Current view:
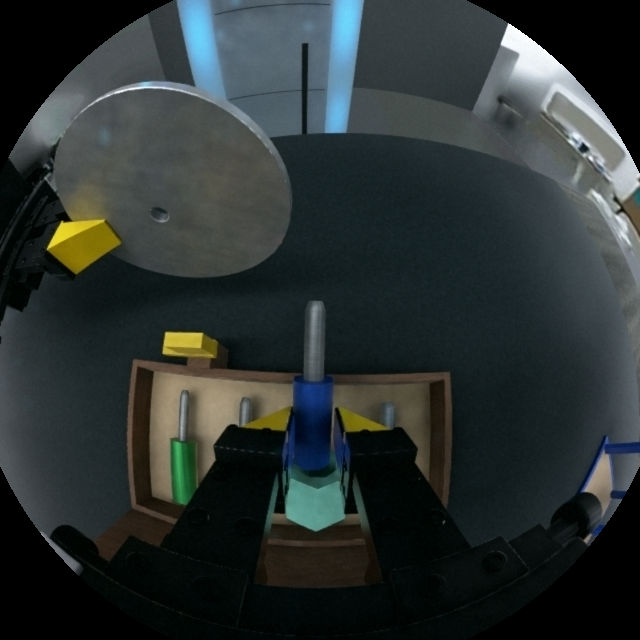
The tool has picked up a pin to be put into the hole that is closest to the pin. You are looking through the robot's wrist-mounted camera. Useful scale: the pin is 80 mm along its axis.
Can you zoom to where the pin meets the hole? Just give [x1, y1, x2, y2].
[220, 300, 430, 510]
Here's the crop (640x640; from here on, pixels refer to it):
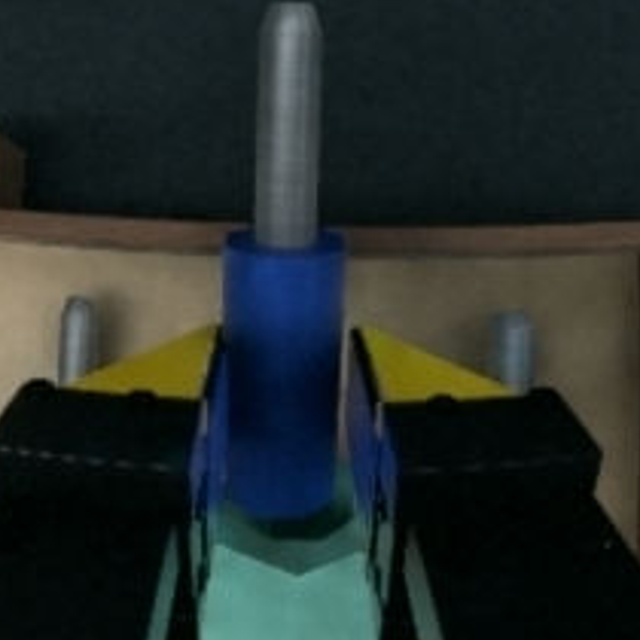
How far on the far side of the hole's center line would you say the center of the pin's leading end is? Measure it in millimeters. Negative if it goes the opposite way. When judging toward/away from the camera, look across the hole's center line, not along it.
1
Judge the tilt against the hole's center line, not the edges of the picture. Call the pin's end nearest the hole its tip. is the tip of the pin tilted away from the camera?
no
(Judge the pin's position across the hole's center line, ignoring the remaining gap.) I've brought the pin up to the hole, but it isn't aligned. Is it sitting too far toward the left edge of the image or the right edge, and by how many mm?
The left edge, 3 mm
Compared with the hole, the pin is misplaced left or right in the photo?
Left
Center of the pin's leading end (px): (279, 487)
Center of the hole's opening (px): (295, 503)
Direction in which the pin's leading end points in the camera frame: [-0.03, 1.00, 0.04]
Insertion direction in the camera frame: [-0.03, 1.00, 0.09]
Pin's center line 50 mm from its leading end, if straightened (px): (285, 212)
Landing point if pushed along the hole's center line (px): (279, 500)
